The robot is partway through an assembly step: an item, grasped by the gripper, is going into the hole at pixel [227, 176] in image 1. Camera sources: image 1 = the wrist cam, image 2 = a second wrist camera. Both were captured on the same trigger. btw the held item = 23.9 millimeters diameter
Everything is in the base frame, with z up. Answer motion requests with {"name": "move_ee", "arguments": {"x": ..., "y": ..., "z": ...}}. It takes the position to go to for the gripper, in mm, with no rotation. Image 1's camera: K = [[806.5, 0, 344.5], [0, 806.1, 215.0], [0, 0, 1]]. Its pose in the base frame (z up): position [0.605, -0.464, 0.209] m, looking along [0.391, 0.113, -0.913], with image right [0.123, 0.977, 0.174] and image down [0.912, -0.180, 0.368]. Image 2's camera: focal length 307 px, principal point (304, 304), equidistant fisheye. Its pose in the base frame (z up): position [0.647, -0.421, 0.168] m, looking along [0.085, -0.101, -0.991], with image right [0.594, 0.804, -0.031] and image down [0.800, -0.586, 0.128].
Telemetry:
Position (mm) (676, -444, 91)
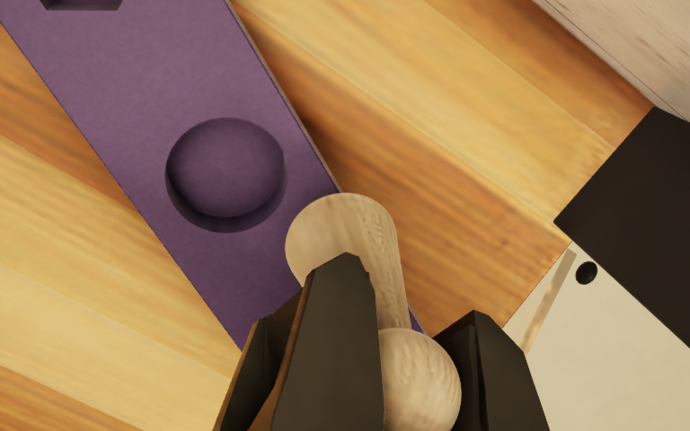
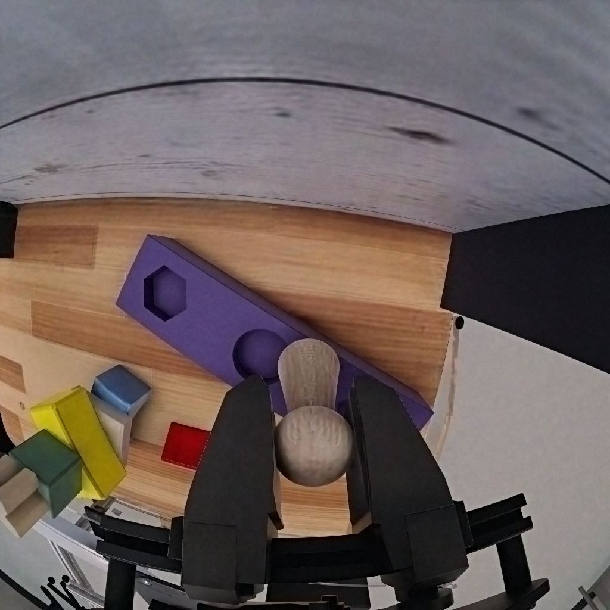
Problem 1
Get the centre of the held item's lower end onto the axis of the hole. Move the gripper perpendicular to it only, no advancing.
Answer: {"name": "move_ee", "arguments": {"x": 666, "y": -465, "z": 91}}
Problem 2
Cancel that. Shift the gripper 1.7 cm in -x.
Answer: {"name": "move_ee", "arguments": {"x": 659, "y": -444, "z": 91}}
